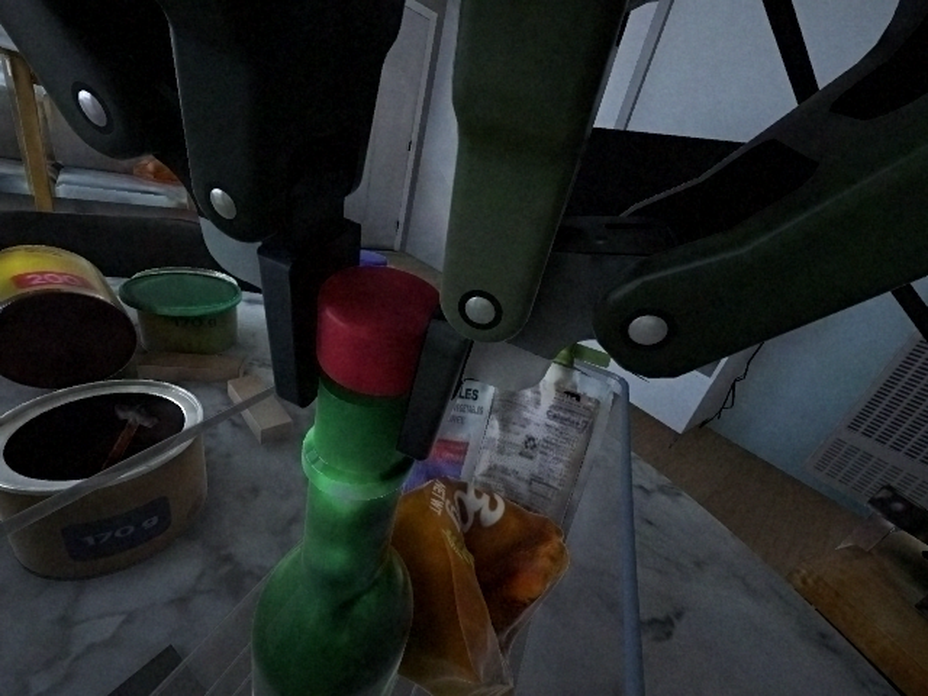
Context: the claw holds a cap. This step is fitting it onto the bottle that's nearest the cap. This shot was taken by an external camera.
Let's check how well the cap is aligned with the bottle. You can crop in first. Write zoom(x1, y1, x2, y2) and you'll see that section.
zoom(260, 260, 450, 450)
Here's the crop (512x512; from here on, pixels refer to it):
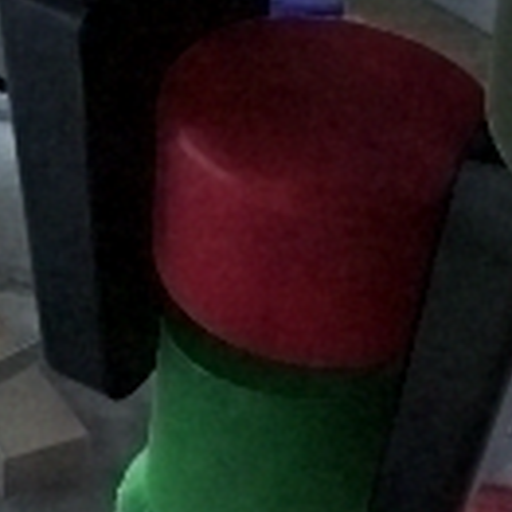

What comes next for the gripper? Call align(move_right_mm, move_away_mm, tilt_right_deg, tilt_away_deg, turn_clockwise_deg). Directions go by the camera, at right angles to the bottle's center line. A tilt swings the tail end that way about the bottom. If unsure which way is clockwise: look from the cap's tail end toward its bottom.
align(-0.4, -0.1, -1, 14, 0)
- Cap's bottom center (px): [320, 250]
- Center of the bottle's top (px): [304, 318]
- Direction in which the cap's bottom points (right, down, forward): [-0.28, 0.74, 0.62]
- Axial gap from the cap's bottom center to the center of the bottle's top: 6 mm
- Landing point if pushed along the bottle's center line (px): [310, 318]
